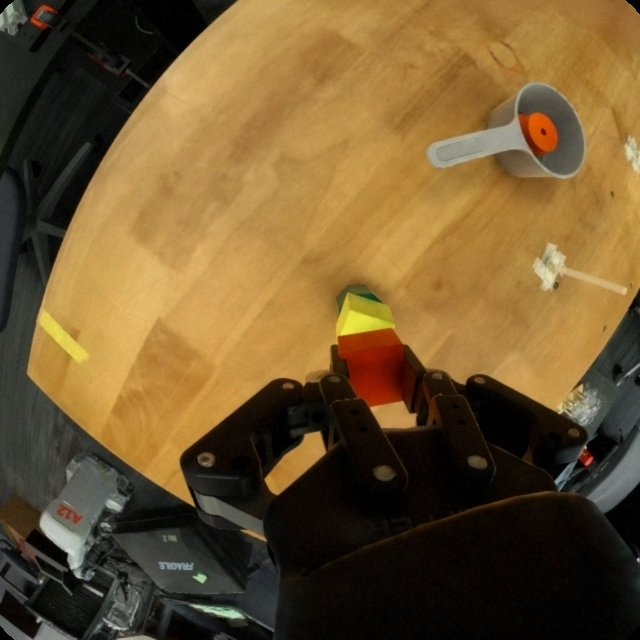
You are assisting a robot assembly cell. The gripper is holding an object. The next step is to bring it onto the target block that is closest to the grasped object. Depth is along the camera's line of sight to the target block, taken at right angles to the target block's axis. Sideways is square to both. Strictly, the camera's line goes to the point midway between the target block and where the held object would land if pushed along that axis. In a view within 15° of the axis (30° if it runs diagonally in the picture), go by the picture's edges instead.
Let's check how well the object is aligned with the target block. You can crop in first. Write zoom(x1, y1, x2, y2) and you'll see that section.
zoom(290, 280, 430, 420)
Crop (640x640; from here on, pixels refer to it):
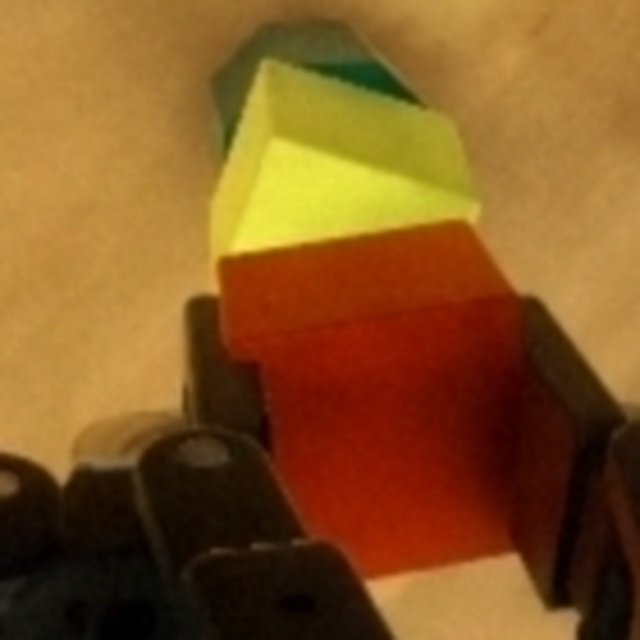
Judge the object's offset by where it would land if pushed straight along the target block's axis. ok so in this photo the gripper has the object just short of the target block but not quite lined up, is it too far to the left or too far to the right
too far to the left
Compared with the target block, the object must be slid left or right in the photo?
Right
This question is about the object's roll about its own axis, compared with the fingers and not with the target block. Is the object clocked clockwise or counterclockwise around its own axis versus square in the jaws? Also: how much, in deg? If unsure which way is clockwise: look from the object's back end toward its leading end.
Counterclockwise, 9°
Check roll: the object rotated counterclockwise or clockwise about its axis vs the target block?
Counterclockwise
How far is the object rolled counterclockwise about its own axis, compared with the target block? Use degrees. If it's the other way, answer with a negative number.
27
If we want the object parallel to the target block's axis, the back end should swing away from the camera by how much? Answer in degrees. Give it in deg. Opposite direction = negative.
1
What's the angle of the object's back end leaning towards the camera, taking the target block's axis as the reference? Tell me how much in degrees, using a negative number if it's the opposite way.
1
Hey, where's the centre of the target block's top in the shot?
[346, 255]
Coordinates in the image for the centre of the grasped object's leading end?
[356, 350]
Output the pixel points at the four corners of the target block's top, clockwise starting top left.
[269, 134], [485, 201], [416, 368], [206, 308]
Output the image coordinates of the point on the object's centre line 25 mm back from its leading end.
[392, 439]
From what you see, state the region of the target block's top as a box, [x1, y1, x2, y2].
[206, 134, 485, 368]
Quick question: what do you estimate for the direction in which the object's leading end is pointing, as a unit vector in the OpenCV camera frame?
[-0.02, -0.28, 0.96]
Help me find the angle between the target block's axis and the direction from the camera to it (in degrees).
23°
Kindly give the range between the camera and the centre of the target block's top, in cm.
20.7 cm
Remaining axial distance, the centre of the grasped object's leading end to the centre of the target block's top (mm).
31.6 mm
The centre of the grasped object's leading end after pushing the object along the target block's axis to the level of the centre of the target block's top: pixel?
[321, 263]
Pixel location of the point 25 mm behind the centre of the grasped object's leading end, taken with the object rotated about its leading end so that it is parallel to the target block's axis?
[393, 442]
